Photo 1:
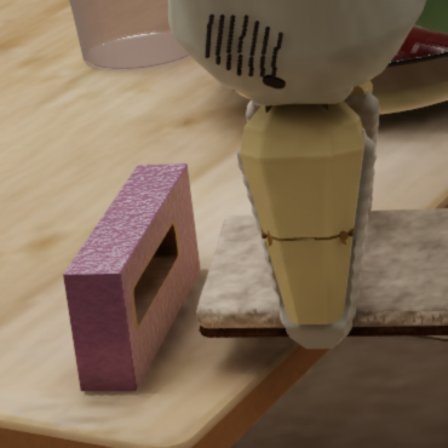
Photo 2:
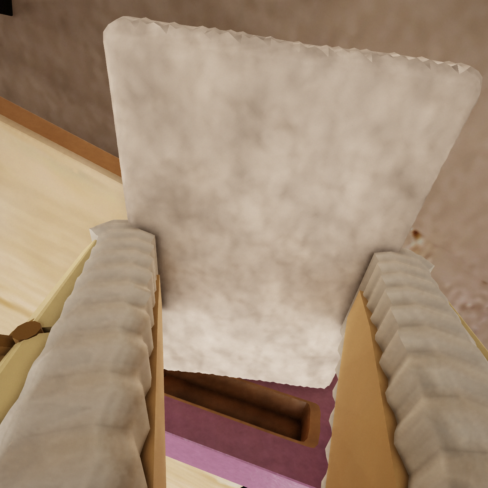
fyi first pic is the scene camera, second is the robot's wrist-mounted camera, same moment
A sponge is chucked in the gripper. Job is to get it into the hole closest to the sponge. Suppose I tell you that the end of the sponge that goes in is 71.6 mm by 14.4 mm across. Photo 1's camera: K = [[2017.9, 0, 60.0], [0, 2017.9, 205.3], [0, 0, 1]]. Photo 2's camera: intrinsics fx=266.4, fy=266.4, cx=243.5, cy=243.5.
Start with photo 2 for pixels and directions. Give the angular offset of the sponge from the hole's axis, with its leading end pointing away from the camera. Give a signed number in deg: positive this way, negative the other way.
0
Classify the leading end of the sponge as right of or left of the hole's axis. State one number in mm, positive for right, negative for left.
2
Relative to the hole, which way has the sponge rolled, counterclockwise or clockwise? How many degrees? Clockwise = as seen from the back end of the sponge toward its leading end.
12° counterclockwise
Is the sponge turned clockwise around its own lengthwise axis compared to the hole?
No
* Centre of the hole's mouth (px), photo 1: [156, 272]
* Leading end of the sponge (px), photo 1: [209, 274]
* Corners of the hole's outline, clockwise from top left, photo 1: [173, 220], [178, 255], [137, 327], [132, 290]
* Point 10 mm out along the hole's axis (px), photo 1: [179, 271]
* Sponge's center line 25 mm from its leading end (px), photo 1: [268, 273]
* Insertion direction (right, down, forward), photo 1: [-0.95, 0.03, 0.31]
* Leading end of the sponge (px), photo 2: [239, 365]
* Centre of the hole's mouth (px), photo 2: [228, 395]
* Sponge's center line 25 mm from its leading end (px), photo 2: [246, 323]
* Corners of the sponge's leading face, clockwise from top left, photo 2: [161, 341], [320, 360], [326, 391], [150, 370]
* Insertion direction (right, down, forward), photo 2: [-0.12, 0.83, 0.54]
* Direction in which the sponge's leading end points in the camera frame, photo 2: [-0.11, 0.84, 0.54]
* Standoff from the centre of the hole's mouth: 24 mm
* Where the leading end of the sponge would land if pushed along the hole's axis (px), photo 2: [234, 395]
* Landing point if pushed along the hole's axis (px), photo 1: [155, 275]
